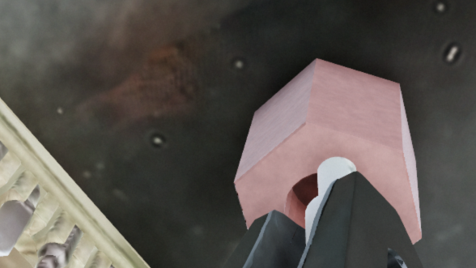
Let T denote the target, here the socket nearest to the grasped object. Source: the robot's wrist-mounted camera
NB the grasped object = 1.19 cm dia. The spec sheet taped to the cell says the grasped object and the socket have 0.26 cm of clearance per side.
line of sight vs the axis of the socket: 28°
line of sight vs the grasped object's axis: 42°
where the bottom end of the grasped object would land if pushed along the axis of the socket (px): (338, 151)
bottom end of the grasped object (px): (336, 170)
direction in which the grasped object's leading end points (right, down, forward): [-0.03, -0.66, 0.75]
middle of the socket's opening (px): (328, 211)
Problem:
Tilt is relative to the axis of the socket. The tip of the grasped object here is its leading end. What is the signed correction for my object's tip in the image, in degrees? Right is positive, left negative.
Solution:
6°
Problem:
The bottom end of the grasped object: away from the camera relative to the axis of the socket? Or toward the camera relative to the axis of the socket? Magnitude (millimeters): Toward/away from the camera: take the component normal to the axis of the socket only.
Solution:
toward, 13 mm
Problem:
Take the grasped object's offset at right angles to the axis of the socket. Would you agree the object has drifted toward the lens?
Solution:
Yes
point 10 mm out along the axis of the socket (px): (325, 237)
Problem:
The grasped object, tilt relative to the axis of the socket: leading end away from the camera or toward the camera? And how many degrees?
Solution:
toward, 16°
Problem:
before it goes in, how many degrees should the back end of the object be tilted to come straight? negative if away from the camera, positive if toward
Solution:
+16°
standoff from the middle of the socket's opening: 8 mm
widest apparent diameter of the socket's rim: 90 px
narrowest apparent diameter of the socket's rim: 79 px
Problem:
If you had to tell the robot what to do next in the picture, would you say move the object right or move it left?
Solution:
I'd say move it left.
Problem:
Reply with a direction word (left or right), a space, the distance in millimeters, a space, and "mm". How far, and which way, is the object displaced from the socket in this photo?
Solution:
right 1 mm
